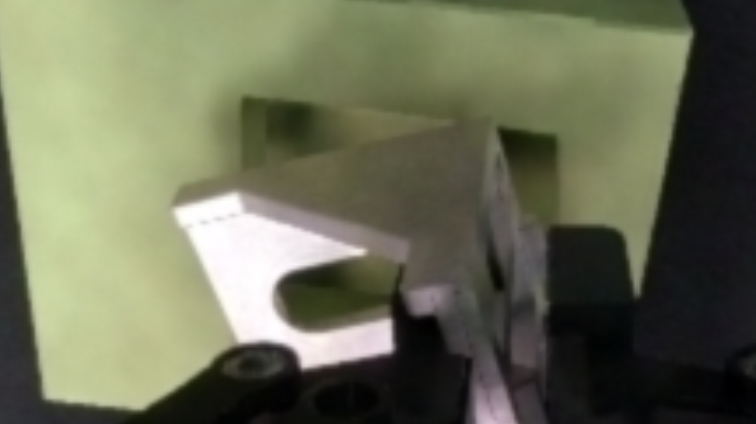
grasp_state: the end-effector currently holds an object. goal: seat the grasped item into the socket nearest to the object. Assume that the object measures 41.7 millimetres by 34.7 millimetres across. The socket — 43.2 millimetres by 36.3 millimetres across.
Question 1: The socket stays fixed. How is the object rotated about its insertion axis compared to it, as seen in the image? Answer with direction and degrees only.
counterclockwise 21 degrees
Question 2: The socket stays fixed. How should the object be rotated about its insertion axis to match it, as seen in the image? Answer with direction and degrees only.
clockwise 21 degrees
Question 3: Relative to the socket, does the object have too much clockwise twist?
No.
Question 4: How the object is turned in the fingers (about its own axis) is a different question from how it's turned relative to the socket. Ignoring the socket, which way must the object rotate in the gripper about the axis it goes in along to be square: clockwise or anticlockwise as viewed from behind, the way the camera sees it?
clockwise
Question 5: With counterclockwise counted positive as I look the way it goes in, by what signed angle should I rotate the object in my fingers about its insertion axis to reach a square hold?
-14°
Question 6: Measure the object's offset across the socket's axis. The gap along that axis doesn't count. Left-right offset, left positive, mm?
1.4 mm
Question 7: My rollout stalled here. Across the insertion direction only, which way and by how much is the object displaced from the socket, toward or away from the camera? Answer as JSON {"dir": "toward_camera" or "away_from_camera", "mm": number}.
{"dir": "toward_camera", "mm": 1.4}
